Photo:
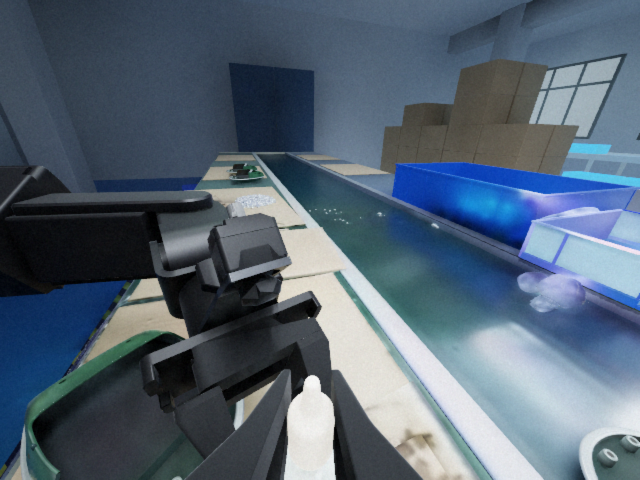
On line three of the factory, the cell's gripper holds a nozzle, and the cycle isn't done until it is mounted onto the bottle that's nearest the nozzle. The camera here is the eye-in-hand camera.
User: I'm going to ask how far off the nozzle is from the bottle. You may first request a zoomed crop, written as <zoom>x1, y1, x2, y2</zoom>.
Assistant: <zoom>240, 310, 410, 480</zoom>
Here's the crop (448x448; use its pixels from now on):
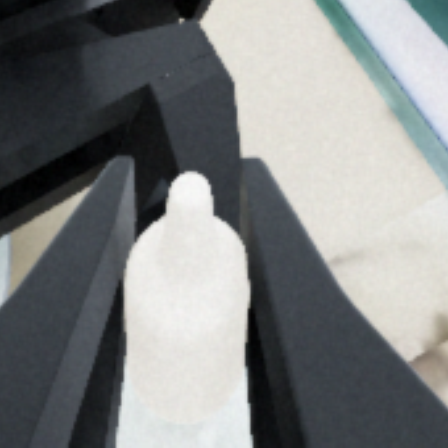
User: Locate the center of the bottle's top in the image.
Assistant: [174, 390]
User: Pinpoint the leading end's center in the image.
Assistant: [186, 345]
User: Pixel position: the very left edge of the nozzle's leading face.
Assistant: [125, 349]
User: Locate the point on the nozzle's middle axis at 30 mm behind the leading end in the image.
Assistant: [183, 214]
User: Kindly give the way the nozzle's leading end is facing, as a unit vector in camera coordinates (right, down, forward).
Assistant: [0.00, 0.90, 0.44]
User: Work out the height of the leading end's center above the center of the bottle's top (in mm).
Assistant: 15.4 mm
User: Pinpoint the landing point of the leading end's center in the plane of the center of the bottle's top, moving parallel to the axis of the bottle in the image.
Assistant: [186, 403]
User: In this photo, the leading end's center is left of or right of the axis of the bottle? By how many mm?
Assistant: right, 1.8 mm
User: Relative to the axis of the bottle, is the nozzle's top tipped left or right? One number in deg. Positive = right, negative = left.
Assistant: -1
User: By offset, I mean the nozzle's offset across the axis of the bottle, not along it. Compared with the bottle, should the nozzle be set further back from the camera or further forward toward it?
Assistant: Further back
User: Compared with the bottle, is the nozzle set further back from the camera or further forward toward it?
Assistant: Further forward
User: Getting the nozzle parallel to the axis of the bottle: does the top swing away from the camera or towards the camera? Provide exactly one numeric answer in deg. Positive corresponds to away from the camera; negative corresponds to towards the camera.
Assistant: 2
